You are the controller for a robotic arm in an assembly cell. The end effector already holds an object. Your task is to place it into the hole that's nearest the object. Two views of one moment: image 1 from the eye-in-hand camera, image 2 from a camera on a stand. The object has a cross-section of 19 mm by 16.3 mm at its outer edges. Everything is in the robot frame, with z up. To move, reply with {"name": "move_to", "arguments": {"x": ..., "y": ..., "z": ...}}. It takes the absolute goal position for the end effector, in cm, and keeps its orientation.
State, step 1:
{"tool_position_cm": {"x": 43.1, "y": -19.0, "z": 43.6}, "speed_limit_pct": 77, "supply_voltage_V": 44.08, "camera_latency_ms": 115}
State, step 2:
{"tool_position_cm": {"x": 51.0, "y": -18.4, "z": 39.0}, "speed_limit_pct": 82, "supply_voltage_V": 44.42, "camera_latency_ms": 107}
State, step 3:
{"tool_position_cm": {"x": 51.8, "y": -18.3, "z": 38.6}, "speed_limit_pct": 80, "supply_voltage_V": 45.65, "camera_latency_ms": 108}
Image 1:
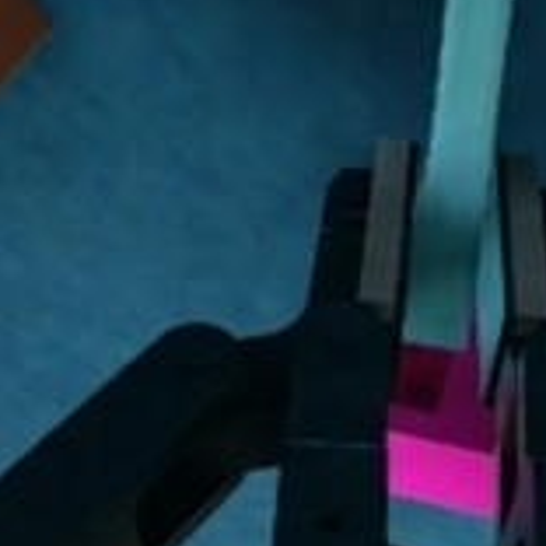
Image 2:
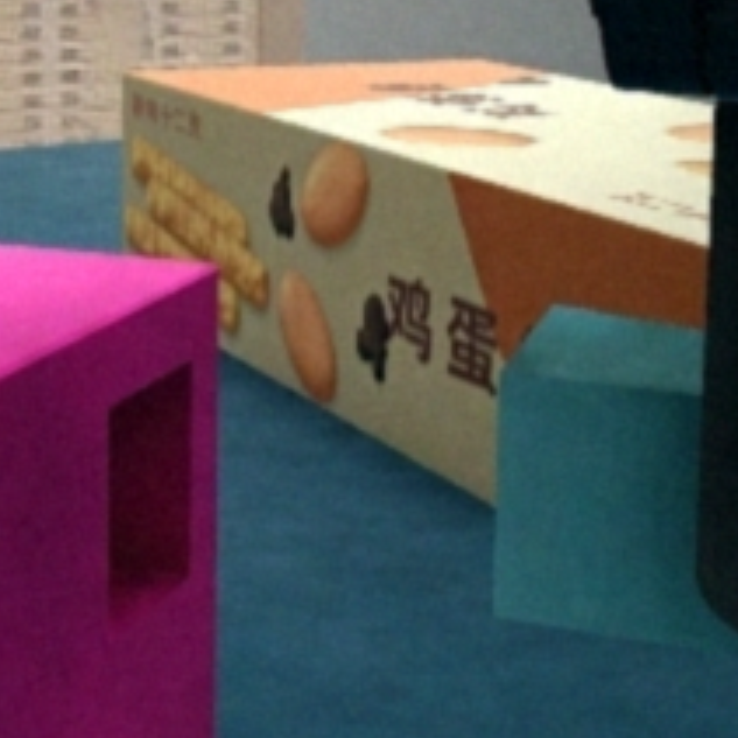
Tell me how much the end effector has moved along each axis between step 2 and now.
{"x": 0.8, "y": 0.1, "z": -0.4}
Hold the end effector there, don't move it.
{"name": "move_to", "arguments": {"x": 51.8, "y": -18.3, "z": 38.6}}
